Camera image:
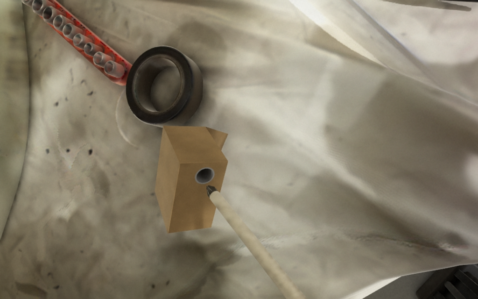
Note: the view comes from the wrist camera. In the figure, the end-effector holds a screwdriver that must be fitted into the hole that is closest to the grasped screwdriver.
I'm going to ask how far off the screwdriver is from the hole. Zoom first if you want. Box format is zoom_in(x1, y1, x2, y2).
zoom_in(120, 140, 250, 270)
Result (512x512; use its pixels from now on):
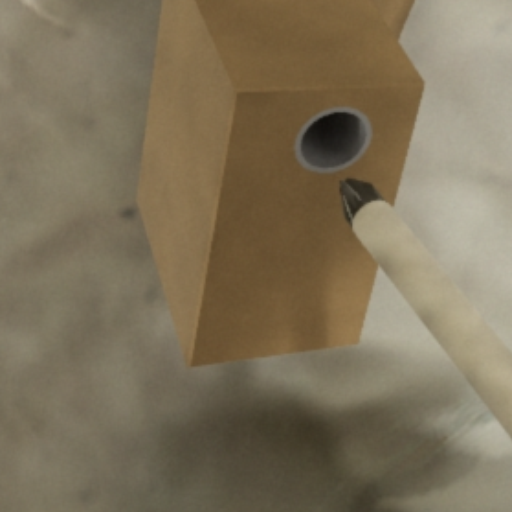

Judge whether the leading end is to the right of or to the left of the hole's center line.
left

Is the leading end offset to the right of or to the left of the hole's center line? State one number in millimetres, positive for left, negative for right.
1.2

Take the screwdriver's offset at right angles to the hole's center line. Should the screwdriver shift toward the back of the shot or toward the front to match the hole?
Toward the back

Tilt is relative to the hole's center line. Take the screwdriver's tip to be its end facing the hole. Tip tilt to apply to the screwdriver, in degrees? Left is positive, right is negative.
-8°
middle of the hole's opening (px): [333, 140]
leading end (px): [344, 183]
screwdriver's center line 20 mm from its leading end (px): [431, 293]
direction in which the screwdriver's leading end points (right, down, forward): [-0.51, -0.46, 0.73]
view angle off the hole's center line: 42°
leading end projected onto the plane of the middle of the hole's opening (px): [309, 114]
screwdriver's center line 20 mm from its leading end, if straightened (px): [408, 309]
